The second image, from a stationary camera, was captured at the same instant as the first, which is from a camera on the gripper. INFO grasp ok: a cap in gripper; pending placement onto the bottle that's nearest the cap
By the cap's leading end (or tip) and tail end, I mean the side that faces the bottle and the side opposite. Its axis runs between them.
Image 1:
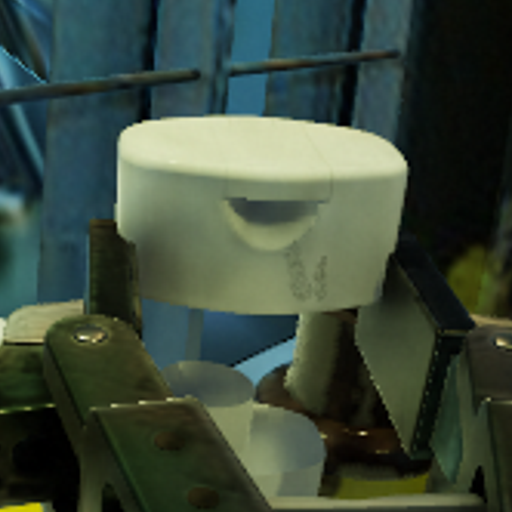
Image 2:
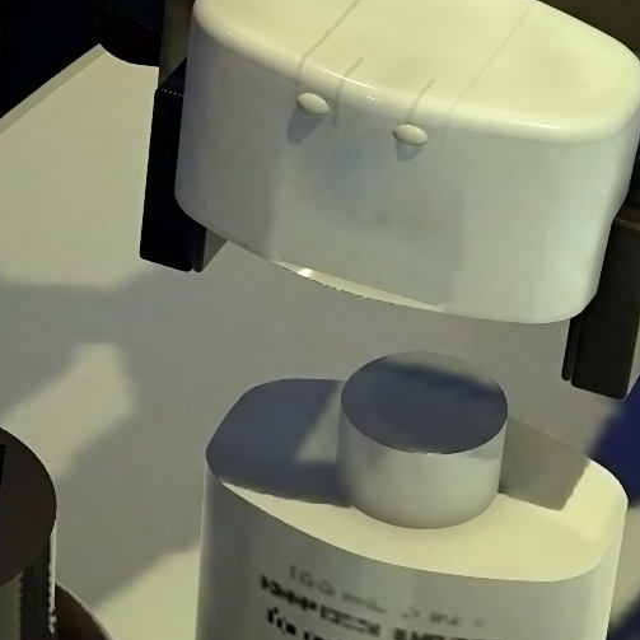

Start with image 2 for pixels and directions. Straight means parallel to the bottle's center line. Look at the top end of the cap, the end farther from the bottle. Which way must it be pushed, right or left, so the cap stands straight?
Left
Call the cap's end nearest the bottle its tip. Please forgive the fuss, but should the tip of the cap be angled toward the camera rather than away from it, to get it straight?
No
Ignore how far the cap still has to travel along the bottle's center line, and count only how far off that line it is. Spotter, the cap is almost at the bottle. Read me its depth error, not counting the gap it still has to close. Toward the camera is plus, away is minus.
-2.6 mm
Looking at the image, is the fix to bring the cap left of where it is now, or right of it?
The fix is to bring it right.
